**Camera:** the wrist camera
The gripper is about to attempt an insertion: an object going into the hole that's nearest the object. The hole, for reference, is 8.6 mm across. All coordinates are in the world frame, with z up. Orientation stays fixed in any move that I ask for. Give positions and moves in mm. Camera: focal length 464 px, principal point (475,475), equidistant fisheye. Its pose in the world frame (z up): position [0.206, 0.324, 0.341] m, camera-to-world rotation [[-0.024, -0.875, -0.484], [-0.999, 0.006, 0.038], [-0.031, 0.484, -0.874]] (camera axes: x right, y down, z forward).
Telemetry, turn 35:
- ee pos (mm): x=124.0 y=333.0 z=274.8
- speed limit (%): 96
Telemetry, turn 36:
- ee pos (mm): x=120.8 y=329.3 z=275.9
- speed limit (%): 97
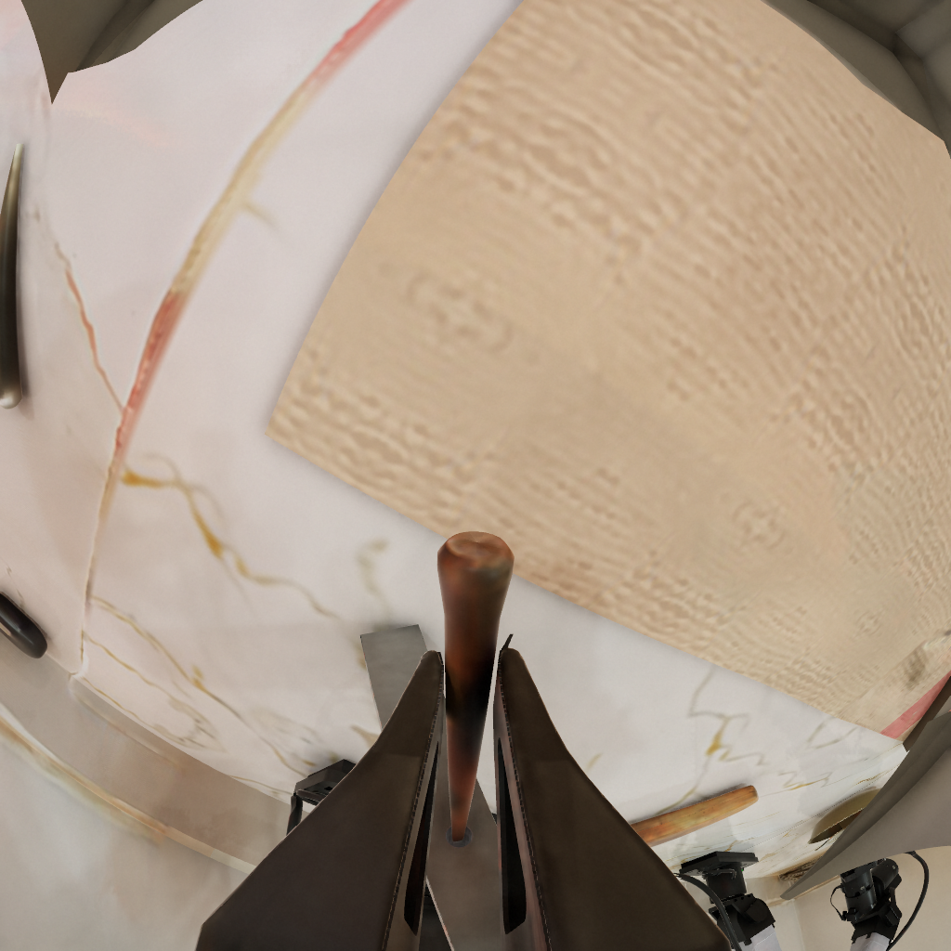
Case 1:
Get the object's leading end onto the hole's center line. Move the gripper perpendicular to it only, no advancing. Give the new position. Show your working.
Now at x=120.8 y=329.3 z=275.9
Move by x=0.0 y=-0.2 z=-2.2
x: 120.8 + 0.0 = 120.8
y: 329.3 - 0.2 = 329.1
z: 275.9 - 2.2 = 273.7
So: x=120.8 y=329.1 z=273.7

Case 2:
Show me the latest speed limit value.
97%

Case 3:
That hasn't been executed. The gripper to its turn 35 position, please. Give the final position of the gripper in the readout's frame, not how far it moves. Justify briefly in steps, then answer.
Now at x=120.8 y=329.3 z=275.9
Move by x=3.2 y=3.7 z=-1.1
x: 120.8 + 3.2 = 124.0
y: 329.3 + 3.7 = 333.0
z: 275.9 - 1.1 = 274.8
So: x=124.0 y=333.0 z=274.8
